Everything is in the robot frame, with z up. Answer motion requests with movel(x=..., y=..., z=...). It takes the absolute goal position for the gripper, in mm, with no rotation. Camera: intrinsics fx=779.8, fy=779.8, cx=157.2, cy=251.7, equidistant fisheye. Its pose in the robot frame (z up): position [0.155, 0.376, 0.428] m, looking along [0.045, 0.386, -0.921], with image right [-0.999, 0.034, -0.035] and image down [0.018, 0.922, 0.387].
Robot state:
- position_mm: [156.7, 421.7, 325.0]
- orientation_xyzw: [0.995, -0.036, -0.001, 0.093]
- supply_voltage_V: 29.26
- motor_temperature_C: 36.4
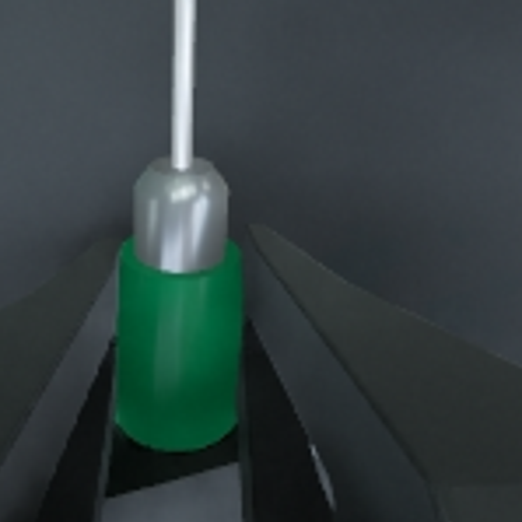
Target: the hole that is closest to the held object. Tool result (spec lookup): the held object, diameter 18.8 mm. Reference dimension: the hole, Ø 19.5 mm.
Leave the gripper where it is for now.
movel(x=156.7, y=421.7, z=325.0)
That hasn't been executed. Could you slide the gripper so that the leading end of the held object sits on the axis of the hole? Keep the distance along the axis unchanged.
movel(x=156.3, y=421.7, z=323.3)
